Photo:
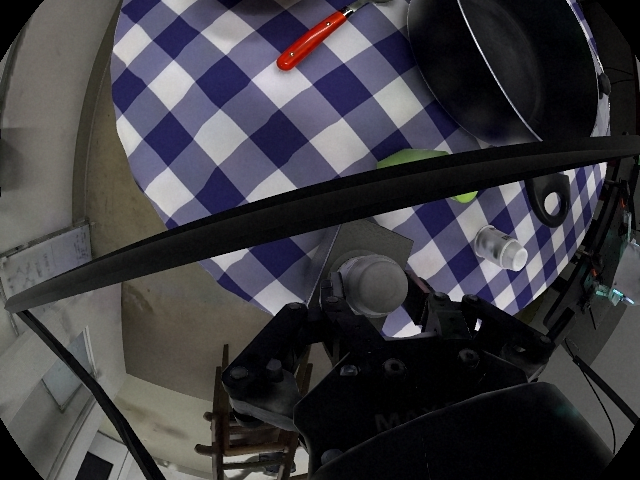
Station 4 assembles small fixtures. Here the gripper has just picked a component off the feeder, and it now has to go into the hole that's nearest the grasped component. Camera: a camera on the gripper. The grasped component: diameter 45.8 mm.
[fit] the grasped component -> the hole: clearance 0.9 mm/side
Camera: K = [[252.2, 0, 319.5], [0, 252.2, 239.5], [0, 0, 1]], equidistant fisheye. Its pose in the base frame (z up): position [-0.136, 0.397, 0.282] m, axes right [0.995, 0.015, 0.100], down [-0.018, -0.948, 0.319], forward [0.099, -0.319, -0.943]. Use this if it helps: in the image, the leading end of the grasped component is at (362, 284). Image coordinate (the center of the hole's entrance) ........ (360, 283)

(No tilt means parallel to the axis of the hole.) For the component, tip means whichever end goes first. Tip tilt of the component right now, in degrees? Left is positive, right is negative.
-5°
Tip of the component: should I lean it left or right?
Left.
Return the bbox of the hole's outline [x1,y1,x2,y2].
[333, 256, 386, 311]
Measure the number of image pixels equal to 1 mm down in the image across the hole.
1.2
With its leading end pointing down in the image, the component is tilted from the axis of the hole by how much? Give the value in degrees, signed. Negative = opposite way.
1
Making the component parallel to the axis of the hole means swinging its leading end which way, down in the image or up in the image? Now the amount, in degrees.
1° up
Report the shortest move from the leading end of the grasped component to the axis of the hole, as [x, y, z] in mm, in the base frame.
[2.2, 0.0, 0.0]
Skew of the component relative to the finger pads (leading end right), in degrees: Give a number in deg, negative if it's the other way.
0
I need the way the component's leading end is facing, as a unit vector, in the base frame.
[0.09, -0.46, -0.88]
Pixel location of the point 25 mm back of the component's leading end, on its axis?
(368, 285)
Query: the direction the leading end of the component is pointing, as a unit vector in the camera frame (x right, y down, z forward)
[0.00, 0.15, 0.99]
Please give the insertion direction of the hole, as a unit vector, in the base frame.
[0.00, -0.44, -0.90]
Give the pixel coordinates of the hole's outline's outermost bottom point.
(360, 311)
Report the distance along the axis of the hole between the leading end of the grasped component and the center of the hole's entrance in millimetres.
Unclear when looking along the axis: roughly 0 to 18 mm. A side view would settle it.
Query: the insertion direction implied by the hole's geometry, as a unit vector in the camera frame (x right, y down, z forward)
[-0.10, 0.13, 0.99]
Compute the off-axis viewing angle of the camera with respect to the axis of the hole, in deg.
15
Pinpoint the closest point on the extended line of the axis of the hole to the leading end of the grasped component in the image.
(364, 284)
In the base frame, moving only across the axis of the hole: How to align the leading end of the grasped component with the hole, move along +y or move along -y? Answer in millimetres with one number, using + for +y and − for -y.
0.0
